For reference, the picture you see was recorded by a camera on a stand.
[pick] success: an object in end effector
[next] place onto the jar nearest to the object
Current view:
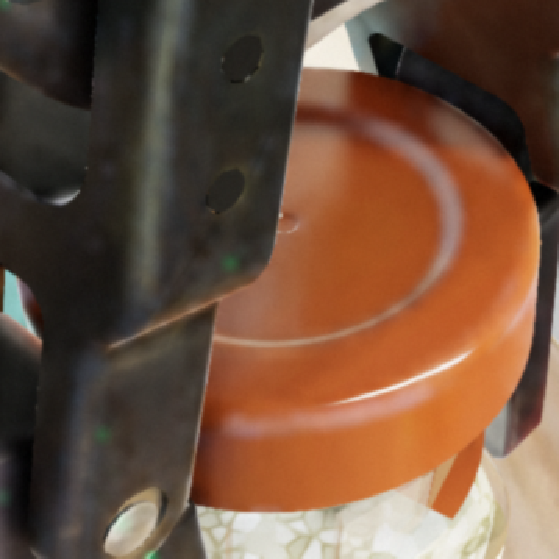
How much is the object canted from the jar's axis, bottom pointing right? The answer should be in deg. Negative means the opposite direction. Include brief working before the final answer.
Bottom at [291, 312]
10 mm back along its center line: [284, 233]
If it were straight, that would be at [295, 241]
The difference has a component of 11.6 px left
At about 11.77 px/mm, that's 11.6 / 11.77 = 1.0 mm
Its upper end leans asin(1.0 / 10) = 6° that way, so its bottom points right
Answer: 6
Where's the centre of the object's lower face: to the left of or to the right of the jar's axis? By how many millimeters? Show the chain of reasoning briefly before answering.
Bottom at [291, 312], jar at [275, 354]
Gap along the axis ≈ 8.3 mm
Pushed straight on, it lands at [288, 365]
Its miss has a component of 13.7 px right
Scale that way ≈ 10.62 px/mm
Offset = 13.7 / 10.62 = 1.3 mm
Answer: 1.3 mm right
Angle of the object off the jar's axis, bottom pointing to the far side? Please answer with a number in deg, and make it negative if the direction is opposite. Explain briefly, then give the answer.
If it were straight, the object would be seen about 38° from end-on
It's seen about 44° from end-on
Its upper end leans 44 - 38 = 6° to the far side, so its bottom points to the near side
Answer: -6
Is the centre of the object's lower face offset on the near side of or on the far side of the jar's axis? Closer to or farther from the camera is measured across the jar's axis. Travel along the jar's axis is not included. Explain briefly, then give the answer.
Bottom at [291, 312], jar at [275, 354]
Gap along the axis ≈ 8.3 mm
Pushed straight on, it lands at [288, 365]
Its miss has a component of 11.2 px to the near side
Scale that way ≈ 8.51 px/mm
Offset = 11.2 / 8.51 = 1.3 mm
Answer: Near side
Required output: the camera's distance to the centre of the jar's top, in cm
14.1 cm
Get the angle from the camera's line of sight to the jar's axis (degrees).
36
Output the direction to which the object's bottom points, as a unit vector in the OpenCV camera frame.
[-0.07, 0.73, 0.68]
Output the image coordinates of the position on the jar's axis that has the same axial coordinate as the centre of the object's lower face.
[277, 300]
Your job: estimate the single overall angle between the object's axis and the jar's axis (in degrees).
8
